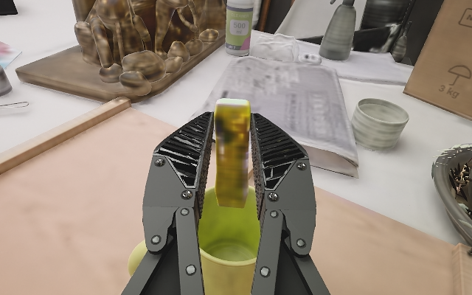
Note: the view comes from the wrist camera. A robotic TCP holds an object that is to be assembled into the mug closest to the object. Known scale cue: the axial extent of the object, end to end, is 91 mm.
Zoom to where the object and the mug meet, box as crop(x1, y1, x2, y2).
crop(110, 65, 340, 295)
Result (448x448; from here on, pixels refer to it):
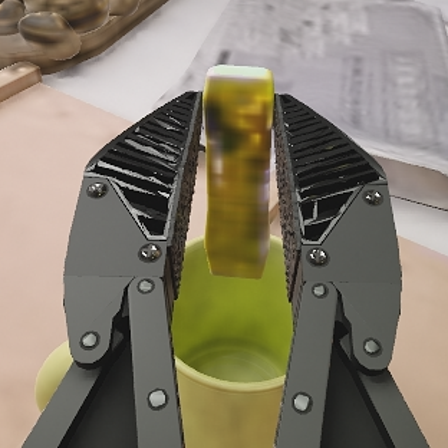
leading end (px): (237, 271)
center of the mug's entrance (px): (242, 298)
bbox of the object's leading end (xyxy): [209, 262, 264, 281]
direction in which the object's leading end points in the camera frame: [-0.01, 0.82, 0.57]
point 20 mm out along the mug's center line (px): (245, 266)
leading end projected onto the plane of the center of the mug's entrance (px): (236, 275)
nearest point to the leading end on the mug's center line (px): (242, 294)
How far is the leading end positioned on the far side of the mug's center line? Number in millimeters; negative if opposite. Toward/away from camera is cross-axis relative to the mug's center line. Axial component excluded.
11
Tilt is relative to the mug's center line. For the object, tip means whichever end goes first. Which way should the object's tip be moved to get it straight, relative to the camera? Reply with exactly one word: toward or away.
away
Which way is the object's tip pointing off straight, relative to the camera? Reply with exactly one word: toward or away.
toward
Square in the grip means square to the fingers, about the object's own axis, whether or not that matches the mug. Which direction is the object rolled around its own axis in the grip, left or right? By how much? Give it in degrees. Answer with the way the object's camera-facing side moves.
left, 6°
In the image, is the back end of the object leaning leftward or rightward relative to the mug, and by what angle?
Leftward, 3°
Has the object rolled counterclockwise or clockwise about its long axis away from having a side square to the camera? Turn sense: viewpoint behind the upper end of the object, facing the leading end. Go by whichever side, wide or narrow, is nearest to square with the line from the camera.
clockwise
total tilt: 5°
